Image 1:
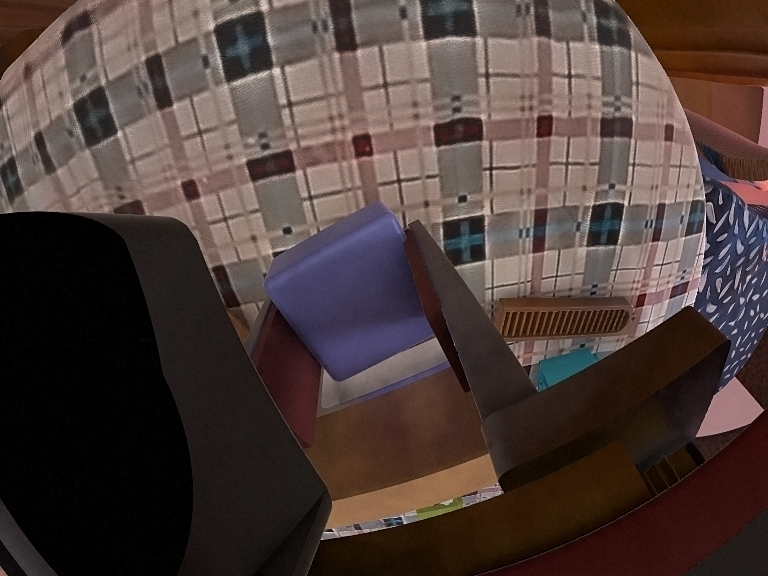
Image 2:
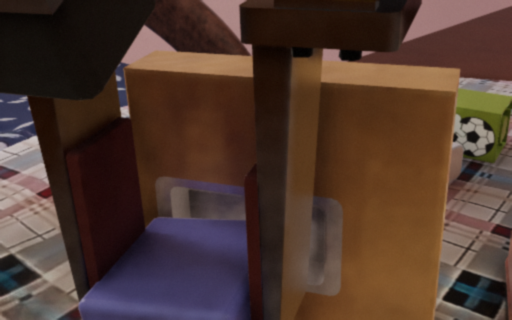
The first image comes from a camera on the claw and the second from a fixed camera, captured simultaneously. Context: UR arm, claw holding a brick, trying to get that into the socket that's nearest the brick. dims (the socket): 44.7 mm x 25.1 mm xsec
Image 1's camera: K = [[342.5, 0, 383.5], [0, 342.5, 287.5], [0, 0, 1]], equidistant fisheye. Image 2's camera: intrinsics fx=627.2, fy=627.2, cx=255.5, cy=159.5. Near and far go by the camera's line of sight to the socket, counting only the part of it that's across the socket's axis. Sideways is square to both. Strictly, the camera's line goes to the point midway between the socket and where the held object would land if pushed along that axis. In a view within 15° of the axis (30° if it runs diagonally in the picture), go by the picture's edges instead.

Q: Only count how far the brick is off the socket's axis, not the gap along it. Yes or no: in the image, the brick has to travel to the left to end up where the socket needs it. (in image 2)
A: No
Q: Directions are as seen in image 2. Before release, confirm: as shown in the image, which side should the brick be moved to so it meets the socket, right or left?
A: Right
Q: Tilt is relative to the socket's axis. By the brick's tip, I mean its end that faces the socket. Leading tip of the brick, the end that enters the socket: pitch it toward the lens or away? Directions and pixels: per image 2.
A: Away
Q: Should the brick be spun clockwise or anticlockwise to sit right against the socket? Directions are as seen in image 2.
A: clockwise
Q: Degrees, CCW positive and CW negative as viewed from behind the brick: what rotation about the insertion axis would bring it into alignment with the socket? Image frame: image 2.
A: -7°
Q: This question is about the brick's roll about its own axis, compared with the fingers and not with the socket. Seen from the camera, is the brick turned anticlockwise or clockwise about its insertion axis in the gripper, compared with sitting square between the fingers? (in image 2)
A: Anticlockwise
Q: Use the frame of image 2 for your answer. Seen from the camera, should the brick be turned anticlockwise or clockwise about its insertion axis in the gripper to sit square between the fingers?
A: Clockwise
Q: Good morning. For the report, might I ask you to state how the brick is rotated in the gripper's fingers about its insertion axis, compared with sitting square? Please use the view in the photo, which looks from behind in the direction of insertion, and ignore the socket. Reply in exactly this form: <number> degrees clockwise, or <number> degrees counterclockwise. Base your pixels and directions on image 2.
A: 8 degrees counterclockwise
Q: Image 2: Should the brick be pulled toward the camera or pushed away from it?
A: pulled
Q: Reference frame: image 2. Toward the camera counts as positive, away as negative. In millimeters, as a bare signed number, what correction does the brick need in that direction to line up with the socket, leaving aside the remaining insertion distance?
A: 4.2
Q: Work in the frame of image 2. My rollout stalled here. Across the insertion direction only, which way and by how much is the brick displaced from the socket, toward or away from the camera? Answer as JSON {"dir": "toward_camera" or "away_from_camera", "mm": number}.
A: {"dir": "away_from_camera", "mm": 4.2}
